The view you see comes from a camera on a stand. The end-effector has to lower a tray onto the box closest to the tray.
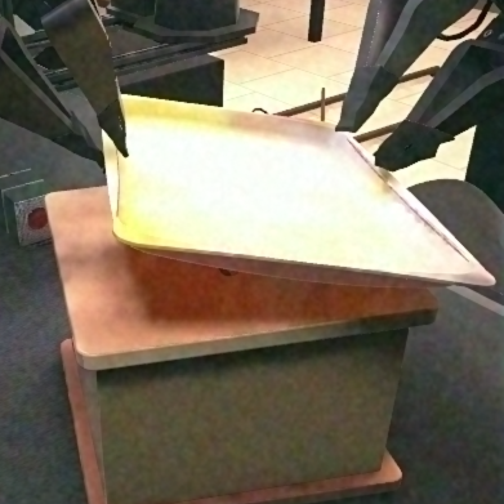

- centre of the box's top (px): (214, 241)
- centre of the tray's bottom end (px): (248, 190)
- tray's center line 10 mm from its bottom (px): (253, 169)
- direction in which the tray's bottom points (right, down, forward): [-0.14, 0.87, 0.48]
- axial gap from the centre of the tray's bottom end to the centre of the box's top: 20 mm
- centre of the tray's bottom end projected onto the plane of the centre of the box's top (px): (246, 227)
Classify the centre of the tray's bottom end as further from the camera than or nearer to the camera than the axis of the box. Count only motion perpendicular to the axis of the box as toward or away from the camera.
further
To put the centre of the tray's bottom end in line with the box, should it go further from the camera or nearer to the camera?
nearer
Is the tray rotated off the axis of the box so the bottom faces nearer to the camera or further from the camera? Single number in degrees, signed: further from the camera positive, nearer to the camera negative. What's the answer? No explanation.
-7
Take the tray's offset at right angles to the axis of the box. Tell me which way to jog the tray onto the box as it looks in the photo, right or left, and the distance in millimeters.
Left, 15 millimeters
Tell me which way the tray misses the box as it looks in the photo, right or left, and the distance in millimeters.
Right, 15 millimeters
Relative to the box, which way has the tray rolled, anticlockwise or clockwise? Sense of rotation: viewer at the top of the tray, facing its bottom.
clockwise
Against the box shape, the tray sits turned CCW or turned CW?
CW
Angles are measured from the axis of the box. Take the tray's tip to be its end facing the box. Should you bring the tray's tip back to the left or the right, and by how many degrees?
The right, 11°
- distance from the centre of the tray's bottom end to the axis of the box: 21 mm
